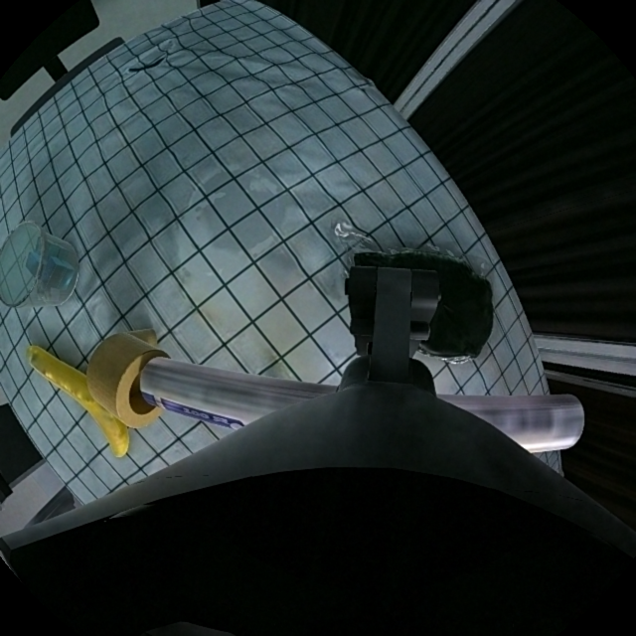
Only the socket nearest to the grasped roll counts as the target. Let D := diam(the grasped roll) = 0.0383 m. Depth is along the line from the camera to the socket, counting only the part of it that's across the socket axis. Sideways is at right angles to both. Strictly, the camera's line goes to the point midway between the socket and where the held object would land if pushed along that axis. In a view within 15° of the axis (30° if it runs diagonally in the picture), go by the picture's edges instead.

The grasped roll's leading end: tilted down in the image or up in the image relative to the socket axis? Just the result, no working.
Down

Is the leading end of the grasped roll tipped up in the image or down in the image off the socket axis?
Down

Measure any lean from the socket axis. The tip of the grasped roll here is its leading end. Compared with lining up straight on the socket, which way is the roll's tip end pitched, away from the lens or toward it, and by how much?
Away from the lens, 7°

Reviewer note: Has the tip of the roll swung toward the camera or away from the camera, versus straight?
The tip has swung 7° away from the camera.
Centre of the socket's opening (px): (148, 390)
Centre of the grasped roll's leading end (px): (155, 380)
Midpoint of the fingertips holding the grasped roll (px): (376, 417)
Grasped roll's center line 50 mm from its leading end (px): (205, 393)
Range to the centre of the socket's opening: 23.1 cm
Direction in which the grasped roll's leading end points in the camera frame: [-0.98, -0.07, 0.21]
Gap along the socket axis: 3.9 mm
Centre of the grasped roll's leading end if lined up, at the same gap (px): (151, 392)
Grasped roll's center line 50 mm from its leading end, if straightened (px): (205, 407)
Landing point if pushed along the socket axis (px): (152, 378)
